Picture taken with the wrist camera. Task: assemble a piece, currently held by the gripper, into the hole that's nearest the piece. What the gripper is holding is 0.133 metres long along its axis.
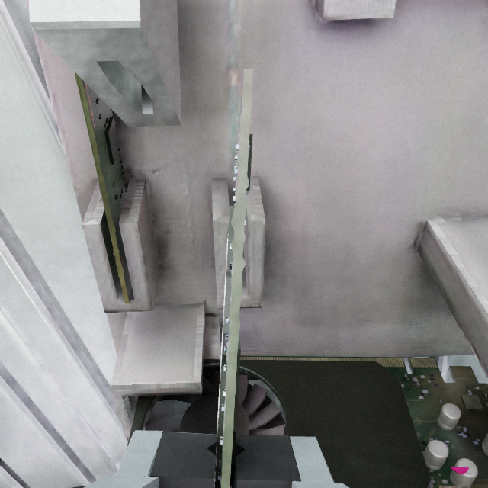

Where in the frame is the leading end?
(244, 97)
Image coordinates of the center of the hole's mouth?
(133, 92)
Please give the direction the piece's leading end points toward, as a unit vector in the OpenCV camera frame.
[0.06, -1.00, -0.03]
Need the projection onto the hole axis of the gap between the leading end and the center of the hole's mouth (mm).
0.9 mm
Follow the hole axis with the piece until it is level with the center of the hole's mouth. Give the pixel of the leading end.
(244, 92)
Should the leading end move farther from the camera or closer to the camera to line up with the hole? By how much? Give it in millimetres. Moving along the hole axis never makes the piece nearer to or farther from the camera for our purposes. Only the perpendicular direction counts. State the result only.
Closer, 0.3 mm
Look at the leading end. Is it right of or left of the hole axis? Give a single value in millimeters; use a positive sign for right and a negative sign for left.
+19.0
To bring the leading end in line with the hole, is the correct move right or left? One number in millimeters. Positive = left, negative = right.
+19.0
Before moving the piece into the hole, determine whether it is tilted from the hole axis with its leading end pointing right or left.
Right
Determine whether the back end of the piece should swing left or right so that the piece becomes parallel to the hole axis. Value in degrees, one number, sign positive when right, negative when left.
+5
